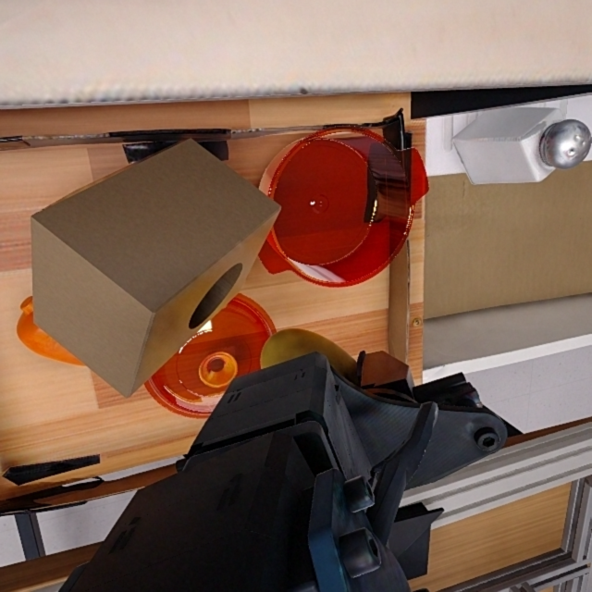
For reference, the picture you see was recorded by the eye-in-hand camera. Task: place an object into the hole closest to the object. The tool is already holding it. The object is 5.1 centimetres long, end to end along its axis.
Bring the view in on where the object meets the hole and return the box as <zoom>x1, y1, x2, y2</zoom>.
<zoom>140, 200, 320, 380</zoom>
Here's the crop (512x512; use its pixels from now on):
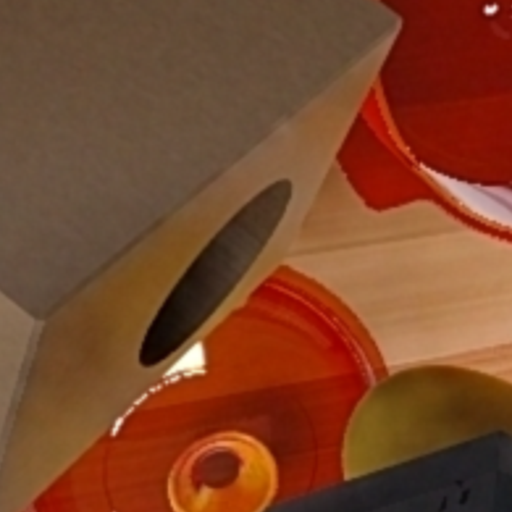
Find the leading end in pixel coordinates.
[367, 395]
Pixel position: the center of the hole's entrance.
[216, 274]
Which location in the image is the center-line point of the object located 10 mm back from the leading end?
[419, 442]
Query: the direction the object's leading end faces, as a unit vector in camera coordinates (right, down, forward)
[-0.73, -0.63, 0.25]
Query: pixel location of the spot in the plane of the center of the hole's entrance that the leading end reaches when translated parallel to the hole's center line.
[210, 272]
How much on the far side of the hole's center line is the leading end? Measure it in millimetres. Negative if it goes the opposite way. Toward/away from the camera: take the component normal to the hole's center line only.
-4.7
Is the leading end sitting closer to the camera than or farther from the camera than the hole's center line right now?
Closer
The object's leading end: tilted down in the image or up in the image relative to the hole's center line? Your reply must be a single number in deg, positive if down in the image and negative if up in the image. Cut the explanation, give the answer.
-4
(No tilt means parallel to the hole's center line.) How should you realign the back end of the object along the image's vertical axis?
Tilt it up
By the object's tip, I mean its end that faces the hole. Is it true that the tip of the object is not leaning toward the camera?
Yes
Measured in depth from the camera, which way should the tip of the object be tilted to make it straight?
Toward the camera
